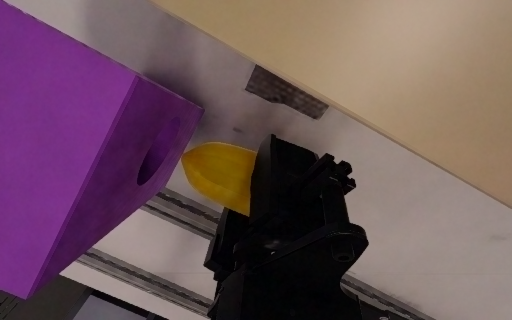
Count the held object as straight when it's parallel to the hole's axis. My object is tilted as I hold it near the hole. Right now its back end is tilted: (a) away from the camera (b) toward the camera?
a
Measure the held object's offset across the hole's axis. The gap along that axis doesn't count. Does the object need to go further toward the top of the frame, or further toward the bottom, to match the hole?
Further toward the bottom
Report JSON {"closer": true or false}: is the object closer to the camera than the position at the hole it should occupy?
{"closer": false}
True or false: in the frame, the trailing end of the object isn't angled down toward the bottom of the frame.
True
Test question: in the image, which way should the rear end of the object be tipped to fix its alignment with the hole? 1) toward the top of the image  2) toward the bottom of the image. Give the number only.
2
